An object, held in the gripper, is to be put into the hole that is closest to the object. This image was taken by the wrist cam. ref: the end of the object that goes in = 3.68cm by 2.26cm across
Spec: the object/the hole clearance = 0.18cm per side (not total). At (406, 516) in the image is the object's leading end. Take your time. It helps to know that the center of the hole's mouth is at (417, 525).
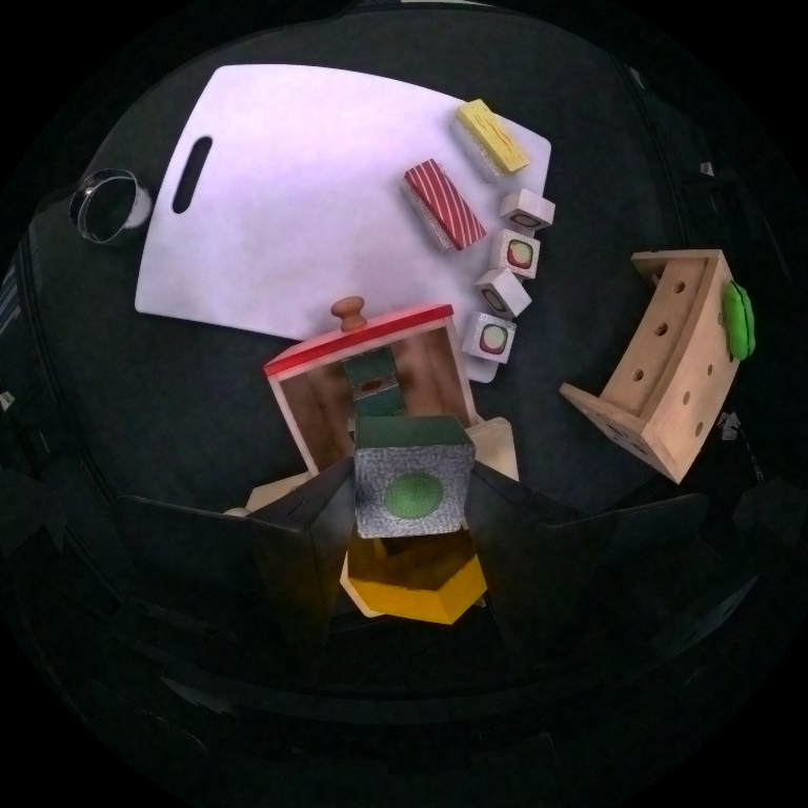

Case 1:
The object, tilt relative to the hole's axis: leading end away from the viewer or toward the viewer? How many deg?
5° away
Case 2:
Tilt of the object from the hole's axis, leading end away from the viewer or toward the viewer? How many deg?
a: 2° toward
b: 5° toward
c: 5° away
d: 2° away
c
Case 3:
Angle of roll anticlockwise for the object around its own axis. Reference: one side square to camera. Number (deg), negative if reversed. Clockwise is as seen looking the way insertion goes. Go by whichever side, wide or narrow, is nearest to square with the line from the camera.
+10
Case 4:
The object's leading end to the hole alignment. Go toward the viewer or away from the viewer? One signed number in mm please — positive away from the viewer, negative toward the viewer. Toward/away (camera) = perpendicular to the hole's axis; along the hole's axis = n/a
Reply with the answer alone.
+11
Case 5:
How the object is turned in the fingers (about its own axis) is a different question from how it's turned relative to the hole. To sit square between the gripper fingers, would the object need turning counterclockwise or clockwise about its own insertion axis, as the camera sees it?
Clockwise
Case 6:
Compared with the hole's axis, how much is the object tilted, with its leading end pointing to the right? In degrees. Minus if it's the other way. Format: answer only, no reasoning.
-18
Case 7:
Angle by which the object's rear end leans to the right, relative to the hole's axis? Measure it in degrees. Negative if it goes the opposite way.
+18
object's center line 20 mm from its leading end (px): (408, 473)
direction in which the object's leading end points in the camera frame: [-0.03, 0.93, 0.37]
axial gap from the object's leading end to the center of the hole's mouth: 16 mm
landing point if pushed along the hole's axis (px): (417, 543)
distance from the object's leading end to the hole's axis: 11 mm
